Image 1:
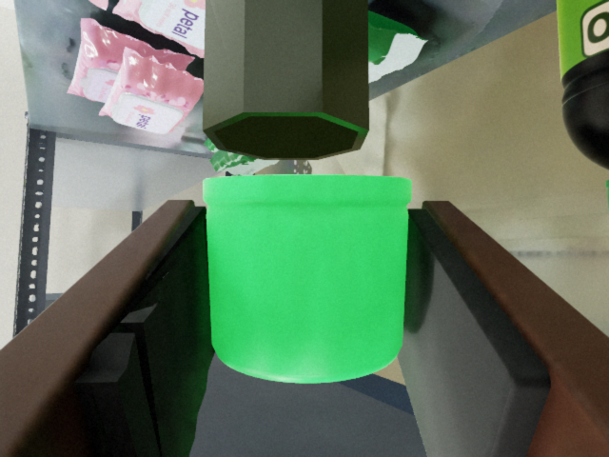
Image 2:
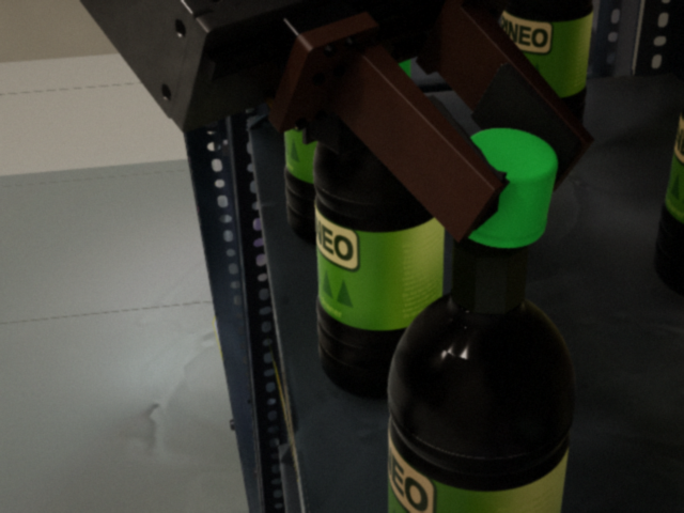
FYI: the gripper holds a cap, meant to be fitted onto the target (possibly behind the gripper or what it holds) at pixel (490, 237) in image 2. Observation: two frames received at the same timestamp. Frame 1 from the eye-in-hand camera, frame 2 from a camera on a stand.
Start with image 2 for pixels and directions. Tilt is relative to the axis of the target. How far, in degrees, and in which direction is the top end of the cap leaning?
7° to the right

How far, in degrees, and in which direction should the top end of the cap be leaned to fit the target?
7° to the left

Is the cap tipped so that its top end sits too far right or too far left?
right

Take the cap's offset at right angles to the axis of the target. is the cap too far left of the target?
no

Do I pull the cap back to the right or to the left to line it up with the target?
left

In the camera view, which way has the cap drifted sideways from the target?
To the right

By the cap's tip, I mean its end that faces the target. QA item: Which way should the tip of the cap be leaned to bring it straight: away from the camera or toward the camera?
The tip should be leaned 5° toward the camera.

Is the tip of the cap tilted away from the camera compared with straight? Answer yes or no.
yes

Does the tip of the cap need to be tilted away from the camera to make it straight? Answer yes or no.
no

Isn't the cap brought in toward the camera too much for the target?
No

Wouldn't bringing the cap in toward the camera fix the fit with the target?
Yes
